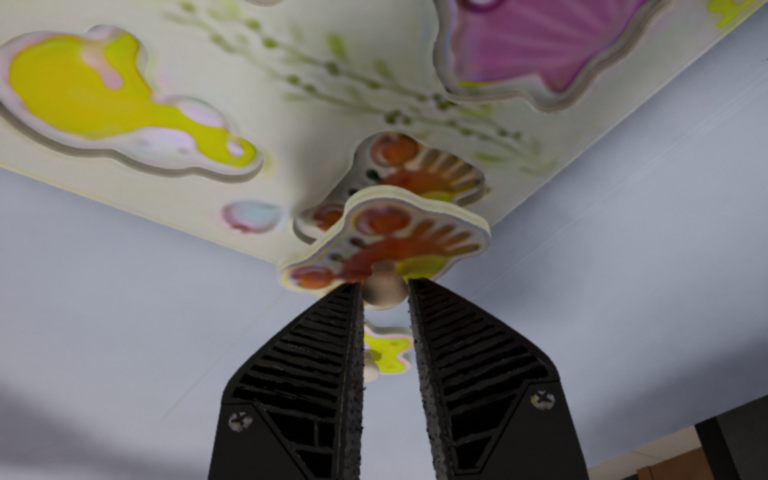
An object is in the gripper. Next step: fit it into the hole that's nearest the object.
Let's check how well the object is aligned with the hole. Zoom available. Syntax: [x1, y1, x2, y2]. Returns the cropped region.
[170, 0, 580, 410]
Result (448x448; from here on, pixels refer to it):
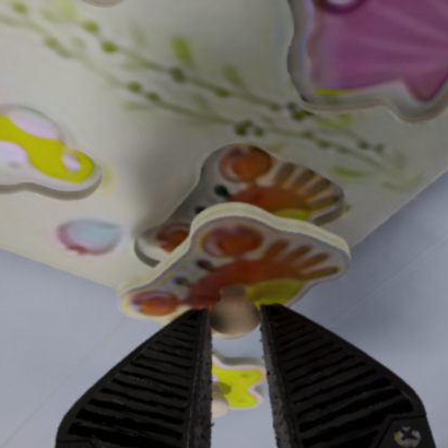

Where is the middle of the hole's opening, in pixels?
(235, 228)

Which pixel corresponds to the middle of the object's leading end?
(227, 274)

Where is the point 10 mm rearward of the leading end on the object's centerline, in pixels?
(229, 308)

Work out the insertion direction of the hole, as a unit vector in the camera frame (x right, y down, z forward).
[-0.04, -0.77, 0.64]

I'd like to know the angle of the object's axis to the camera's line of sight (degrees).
59°

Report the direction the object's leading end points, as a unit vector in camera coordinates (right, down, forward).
[-0.05, -0.85, 0.52]

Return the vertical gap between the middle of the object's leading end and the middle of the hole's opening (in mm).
23.0 mm

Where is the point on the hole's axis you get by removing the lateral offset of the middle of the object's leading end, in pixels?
(239, 290)

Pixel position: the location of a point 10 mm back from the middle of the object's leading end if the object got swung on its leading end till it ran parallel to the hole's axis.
(229, 305)

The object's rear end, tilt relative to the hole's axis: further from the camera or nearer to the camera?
Further

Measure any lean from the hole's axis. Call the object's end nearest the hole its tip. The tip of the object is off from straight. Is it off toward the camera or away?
toward

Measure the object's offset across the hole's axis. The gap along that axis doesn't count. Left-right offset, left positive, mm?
2.9 mm

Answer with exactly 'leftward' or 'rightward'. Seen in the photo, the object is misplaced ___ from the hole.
leftward

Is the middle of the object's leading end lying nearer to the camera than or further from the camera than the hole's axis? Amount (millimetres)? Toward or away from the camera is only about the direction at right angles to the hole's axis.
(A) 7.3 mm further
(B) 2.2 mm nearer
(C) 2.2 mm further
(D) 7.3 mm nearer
D

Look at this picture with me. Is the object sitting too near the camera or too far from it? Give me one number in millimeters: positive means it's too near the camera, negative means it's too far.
+7.3 mm

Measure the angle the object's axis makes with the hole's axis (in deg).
8°
